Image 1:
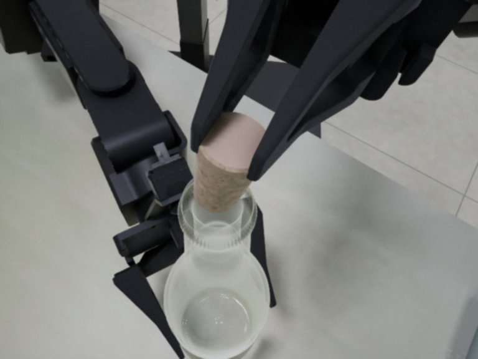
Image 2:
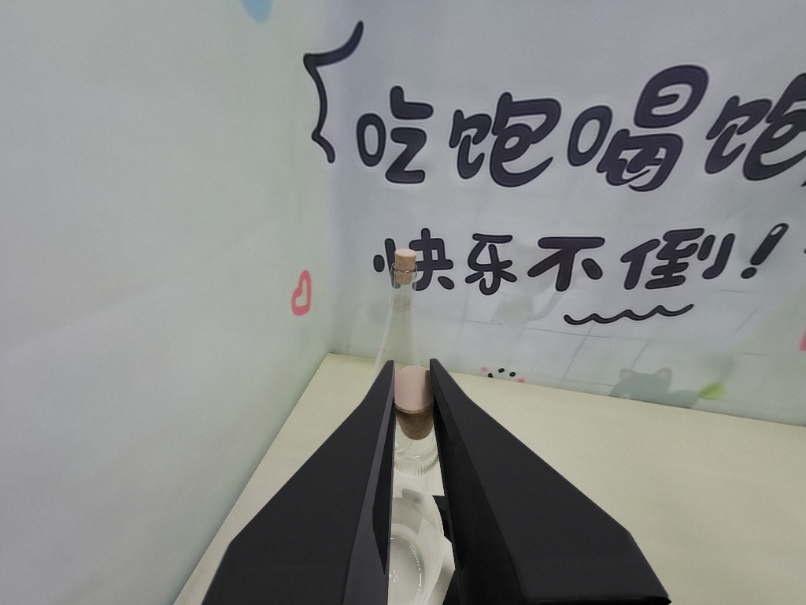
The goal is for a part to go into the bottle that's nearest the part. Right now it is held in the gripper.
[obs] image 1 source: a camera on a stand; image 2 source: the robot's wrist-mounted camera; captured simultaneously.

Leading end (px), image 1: [215, 193]
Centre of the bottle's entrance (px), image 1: [217, 200]
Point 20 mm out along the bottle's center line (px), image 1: [217, 173]
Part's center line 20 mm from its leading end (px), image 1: [226, 163]
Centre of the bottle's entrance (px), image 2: [414, 430]
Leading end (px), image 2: [416, 423]
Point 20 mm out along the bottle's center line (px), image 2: [418, 406]
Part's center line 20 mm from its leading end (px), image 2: [414, 402]
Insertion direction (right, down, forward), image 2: [-0.06, 0.85, 0.52]
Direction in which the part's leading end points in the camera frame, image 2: [0.08, 0.78, 0.62]
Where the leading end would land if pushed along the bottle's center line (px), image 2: [415, 429]
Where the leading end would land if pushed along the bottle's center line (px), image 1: [215, 200]
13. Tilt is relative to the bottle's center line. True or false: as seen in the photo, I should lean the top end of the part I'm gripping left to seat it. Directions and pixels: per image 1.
True
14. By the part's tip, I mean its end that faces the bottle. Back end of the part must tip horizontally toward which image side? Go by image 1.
Left
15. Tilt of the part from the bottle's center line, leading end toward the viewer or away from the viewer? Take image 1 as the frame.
Toward
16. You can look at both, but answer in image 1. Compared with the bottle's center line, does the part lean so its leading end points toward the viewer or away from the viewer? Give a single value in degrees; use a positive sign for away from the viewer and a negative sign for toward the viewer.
-2
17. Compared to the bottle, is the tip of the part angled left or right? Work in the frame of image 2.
Right.
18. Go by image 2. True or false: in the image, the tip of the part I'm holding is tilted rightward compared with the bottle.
True
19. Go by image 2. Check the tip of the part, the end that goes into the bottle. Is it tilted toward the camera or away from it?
Away from it
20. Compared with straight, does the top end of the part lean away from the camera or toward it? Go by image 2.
toward
